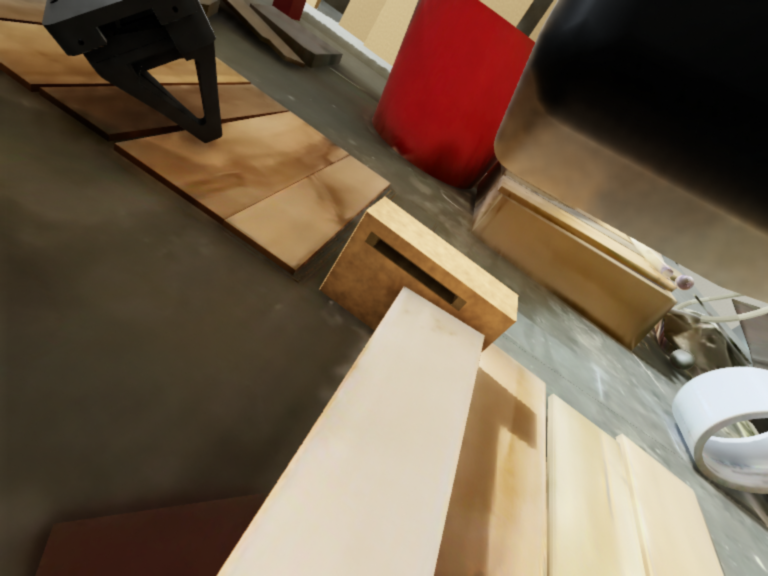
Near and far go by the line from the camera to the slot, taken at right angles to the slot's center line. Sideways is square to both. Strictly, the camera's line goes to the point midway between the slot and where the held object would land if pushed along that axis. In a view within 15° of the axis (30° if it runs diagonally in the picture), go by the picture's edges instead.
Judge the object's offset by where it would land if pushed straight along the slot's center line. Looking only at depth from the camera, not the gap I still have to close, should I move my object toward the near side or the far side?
Toward the near side.
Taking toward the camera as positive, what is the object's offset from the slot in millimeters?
-15.4 mm
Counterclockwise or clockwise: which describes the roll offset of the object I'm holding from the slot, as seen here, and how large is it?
Counterclockwise, 6.5°.
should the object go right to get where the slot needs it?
no
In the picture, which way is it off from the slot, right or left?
right
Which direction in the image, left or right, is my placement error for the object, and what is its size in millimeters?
Right, 23.7 mm
